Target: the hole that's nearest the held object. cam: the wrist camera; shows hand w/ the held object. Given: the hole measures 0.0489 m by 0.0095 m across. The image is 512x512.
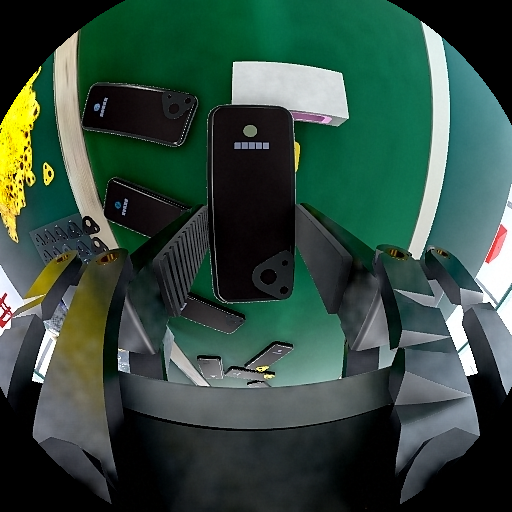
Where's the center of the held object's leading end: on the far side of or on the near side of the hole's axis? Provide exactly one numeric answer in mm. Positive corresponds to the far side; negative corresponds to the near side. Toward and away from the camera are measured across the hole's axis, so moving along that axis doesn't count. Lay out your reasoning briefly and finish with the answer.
Leading end at (250, 105), hole at (287, 115)
Gap along the axis ≈ 1.2 mm
Pushed straight in, it lands at (250, 104)
Its miss has a component of 11.5 px to the near side
Scale that way ≈ 0.69 px/mm
Offset = 11.5 / 0.69 = 16.7 mm
Answer: -16.7
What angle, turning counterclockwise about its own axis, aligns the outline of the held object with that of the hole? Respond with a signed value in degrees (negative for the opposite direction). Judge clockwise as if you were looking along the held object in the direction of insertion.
3
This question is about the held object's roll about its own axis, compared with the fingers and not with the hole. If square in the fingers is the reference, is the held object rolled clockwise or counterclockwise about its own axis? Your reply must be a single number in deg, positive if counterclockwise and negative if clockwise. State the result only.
-4
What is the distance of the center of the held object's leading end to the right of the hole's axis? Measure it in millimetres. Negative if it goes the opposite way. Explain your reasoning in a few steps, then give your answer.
Leading end at (250, 105), hole at (287, 115)
Gap along the axis ≈ 1.2 mm
Pushed straight in, it lands at (250, 104)
Its miss has a component of 37.0 px left
Scale that way ≈ 1.68 px/mm
Offset = 37.0 / 1.68 = 22.0 mm
Answer: -22.0
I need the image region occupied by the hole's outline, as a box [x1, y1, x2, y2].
[249, 110, 326, 121]
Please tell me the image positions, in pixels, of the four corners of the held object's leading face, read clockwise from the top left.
(214, 103), (286, 104), (283, 110), (215, 109)
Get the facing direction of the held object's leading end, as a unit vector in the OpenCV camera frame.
[-0.02, -0.97, -0.25]
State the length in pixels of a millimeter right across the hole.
1.6
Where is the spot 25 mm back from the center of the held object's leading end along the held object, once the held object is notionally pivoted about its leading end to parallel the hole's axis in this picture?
(250, 144)
